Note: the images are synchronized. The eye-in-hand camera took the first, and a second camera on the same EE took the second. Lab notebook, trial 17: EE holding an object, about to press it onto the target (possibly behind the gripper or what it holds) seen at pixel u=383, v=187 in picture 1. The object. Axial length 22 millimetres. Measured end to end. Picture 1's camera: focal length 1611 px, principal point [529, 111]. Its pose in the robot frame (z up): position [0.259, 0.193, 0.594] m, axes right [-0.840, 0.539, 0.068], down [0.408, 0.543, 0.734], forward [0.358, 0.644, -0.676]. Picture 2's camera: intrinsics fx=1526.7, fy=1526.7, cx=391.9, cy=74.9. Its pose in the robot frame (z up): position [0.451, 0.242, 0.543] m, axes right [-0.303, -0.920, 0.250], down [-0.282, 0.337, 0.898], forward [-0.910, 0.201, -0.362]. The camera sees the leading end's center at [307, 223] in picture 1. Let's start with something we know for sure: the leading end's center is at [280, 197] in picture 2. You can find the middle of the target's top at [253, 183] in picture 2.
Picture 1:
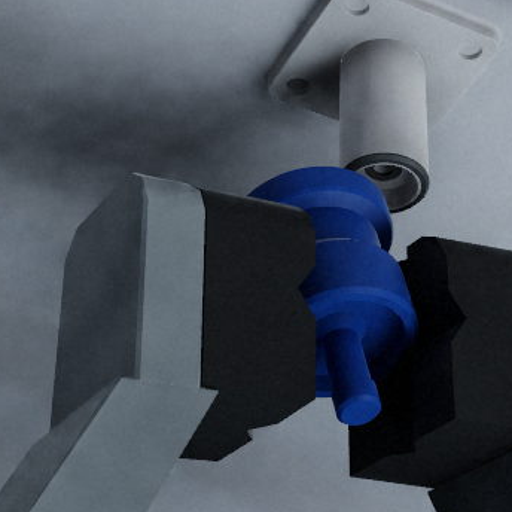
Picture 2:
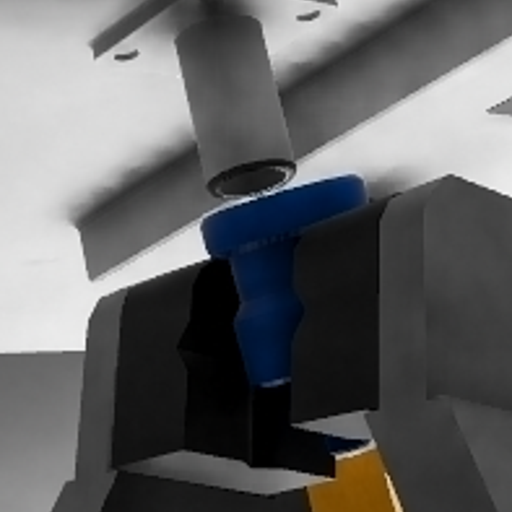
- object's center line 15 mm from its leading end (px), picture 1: [341, 347]
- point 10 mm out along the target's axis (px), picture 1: [384, 274]
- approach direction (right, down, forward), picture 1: [-0.07, -0.73, 0.68]
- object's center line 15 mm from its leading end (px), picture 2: [328, 367]
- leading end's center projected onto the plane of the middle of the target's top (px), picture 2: [269, 154]
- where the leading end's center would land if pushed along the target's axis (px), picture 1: [308, 188]

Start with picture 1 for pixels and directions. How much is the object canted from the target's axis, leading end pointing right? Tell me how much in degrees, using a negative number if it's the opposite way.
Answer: -12.2

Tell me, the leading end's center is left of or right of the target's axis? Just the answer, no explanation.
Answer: left

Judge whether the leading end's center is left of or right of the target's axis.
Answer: left

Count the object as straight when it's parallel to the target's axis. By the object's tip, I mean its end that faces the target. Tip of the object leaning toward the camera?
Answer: No
